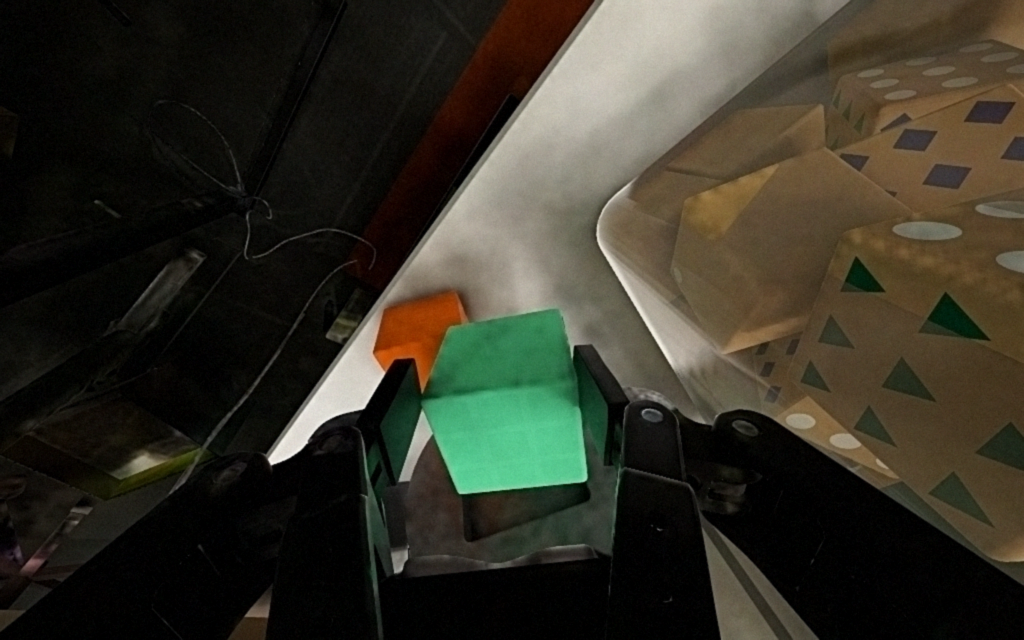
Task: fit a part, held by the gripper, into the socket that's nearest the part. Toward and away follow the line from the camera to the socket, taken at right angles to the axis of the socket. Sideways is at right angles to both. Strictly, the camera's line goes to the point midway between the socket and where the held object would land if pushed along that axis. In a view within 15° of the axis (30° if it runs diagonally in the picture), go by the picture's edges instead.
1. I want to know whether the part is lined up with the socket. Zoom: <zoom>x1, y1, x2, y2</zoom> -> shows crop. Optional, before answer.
<zoom>400, 290, 720, 610</zoom>
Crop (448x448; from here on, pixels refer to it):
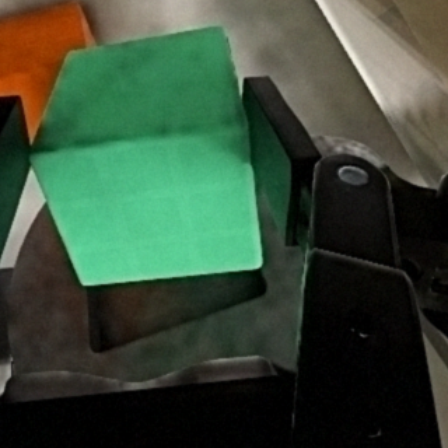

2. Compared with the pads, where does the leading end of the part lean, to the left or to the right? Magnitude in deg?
right, 9°

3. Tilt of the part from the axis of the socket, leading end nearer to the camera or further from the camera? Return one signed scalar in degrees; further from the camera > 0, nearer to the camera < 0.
-4

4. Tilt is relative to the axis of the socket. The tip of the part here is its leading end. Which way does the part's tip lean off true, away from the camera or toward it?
Toward

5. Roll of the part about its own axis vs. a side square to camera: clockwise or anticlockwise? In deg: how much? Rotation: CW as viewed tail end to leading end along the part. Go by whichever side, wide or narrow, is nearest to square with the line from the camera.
clockwise, 14°

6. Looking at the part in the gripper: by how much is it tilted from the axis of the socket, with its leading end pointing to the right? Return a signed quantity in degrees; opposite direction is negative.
-5

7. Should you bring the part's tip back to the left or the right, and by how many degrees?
The right, 5°

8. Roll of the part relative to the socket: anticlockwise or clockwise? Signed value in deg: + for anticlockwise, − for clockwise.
-12

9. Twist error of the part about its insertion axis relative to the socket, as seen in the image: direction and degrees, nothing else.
clockwise 12°

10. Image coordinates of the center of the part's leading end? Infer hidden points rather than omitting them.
(169, 209)

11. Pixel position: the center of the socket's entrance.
(162, 243)

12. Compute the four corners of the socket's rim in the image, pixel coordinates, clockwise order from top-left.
(82, 207), (216, 160), (270, 293), (89, 356)

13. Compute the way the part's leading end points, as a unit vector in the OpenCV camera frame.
[0.21, 0.85, 0.48]

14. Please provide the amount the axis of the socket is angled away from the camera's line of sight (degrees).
33°

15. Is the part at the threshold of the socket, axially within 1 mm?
no

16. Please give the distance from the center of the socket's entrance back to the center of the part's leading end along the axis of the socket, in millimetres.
17.7 mm

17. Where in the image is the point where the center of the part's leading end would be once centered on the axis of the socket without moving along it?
(150, 218)

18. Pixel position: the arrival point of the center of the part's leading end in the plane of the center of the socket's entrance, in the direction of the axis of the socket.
(180, 235)
